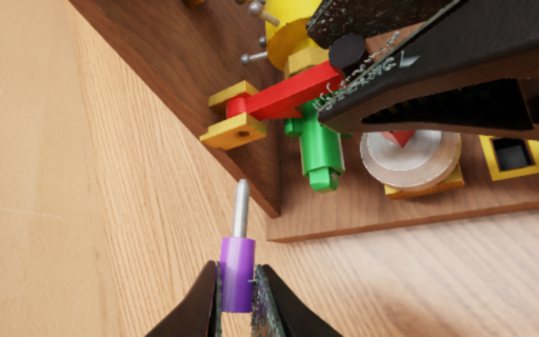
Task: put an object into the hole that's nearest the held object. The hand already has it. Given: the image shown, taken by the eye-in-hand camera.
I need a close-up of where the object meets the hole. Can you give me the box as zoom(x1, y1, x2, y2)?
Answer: zoom(170, 100, 350, 280)
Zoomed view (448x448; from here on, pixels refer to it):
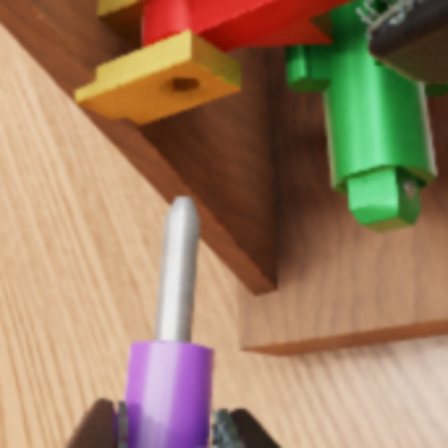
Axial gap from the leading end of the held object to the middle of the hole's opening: 23.7 mm
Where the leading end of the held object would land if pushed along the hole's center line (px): (181, 73)
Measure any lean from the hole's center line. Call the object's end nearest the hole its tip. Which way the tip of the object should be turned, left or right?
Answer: It should be turned to the left.
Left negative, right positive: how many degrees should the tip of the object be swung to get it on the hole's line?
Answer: -6°
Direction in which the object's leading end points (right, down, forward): [0.05, -0.93, 0.36]
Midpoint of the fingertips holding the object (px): (166, 435)
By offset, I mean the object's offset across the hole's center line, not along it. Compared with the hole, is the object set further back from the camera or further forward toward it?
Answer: Further forward
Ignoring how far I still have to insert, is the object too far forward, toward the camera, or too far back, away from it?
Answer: It's too far forward.
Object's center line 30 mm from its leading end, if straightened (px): (188, 380)
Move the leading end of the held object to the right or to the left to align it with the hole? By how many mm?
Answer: Right, 0.1 mm
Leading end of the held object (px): (184, 198)
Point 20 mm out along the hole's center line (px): (184, 189)
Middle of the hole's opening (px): (182, 87)
